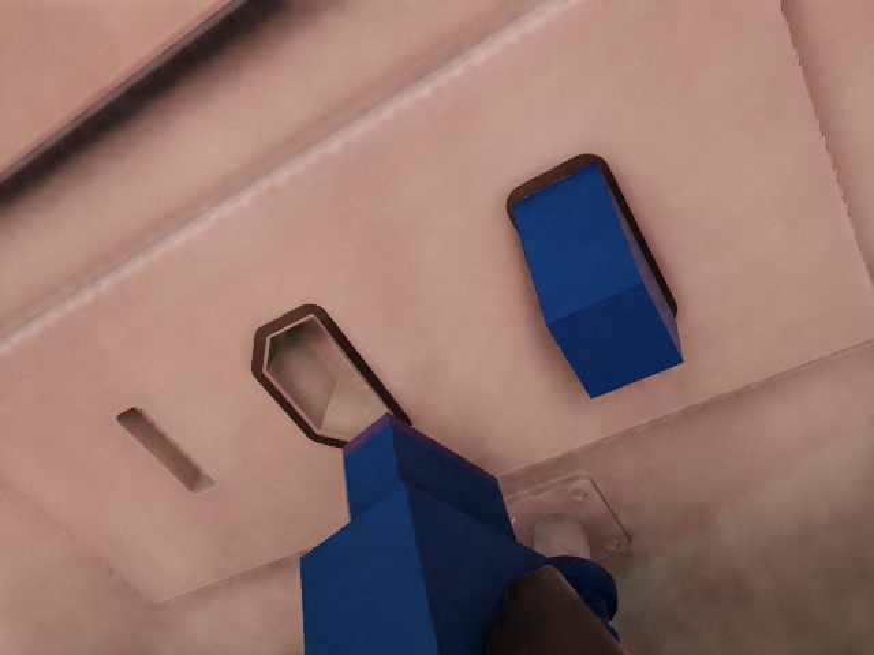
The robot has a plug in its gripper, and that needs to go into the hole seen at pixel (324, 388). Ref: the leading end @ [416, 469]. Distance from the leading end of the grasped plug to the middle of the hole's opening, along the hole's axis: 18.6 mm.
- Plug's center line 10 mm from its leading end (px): [435, 558]
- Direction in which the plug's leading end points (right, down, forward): [-0.19, -0.63, 0.75]
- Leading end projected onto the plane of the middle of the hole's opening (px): [432, 361]
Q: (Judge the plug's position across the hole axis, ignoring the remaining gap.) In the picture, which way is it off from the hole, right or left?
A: right
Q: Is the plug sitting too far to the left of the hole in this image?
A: No
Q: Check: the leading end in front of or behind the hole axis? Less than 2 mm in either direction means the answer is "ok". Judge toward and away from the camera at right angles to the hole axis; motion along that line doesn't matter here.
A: In front
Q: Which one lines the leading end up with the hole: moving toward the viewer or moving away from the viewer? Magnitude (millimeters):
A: Away, 8 mm
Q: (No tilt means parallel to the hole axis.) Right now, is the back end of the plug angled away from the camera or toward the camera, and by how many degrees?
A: Away from the camera, 4 degrees
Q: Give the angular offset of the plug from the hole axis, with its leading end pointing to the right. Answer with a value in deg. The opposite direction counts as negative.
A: -17
